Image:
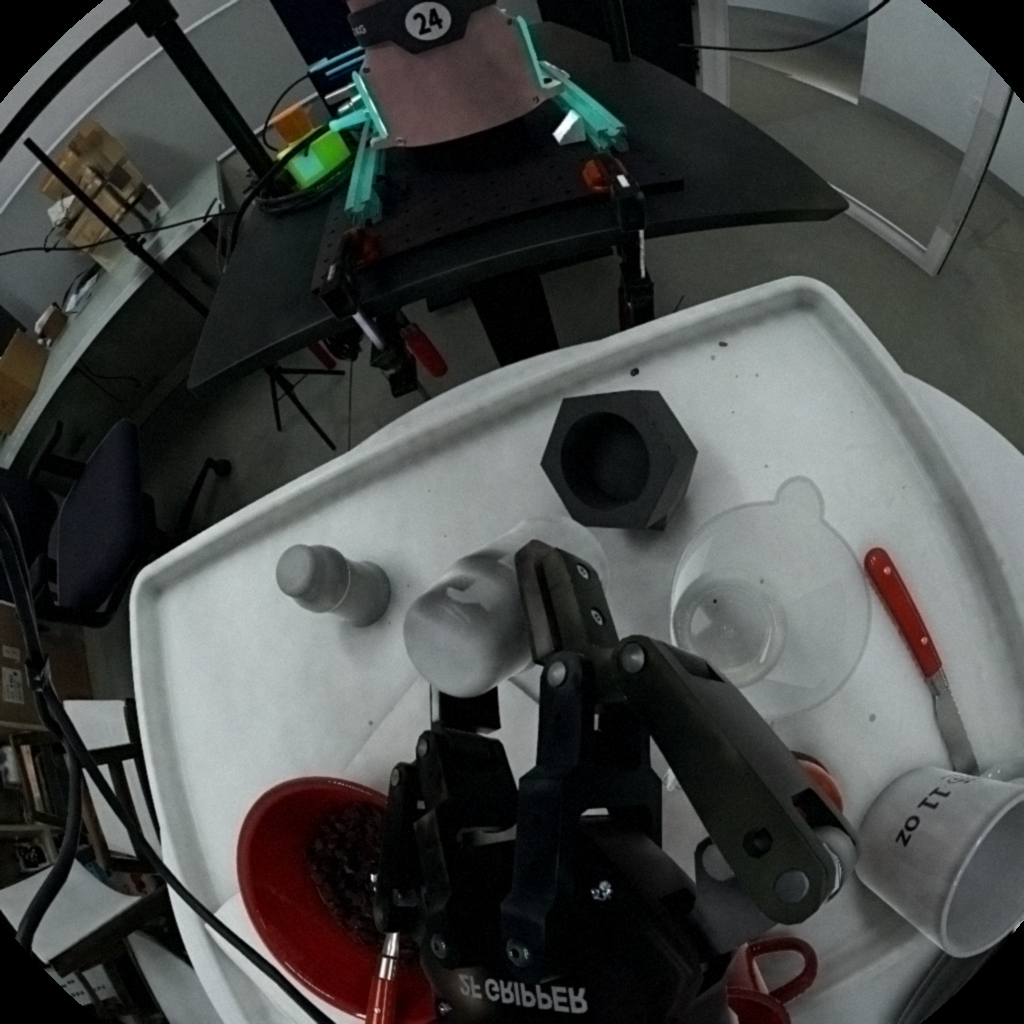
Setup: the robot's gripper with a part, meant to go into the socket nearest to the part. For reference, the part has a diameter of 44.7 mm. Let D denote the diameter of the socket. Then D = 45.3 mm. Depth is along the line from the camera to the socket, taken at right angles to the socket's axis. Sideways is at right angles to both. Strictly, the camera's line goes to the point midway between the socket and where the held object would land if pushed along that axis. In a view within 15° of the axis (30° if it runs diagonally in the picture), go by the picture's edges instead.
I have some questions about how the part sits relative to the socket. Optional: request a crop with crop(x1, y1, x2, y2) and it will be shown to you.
crop(250, 270, 720, 740)
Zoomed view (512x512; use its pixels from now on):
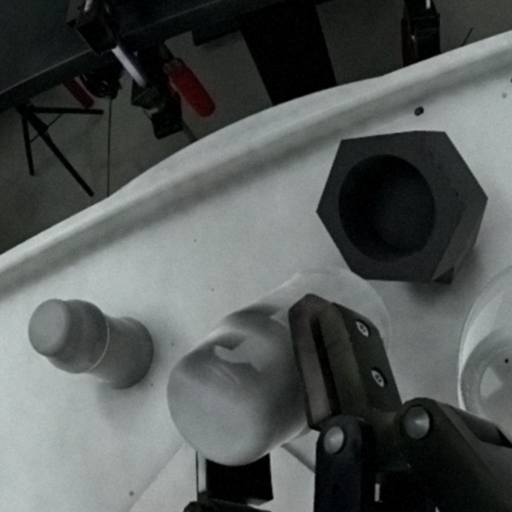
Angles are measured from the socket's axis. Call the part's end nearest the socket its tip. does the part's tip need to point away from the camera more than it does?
no
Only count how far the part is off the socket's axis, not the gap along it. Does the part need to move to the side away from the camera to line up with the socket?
No
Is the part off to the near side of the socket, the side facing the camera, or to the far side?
far
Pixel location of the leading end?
(330, 327)
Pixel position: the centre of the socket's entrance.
(384, 209)
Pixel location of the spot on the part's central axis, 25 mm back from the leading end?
(297, 352)
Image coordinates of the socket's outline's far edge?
(343, 229)
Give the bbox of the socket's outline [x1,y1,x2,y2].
[338, 154, 435, 262]
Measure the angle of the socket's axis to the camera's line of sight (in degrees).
29°
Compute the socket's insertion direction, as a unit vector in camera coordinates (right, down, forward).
[0.62, -0.22, 0.75]
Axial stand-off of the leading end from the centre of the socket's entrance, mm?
48.0 mm
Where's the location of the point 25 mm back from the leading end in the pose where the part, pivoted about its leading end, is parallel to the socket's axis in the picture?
(285, 353)
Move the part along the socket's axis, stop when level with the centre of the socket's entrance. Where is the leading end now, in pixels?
(392, 290)
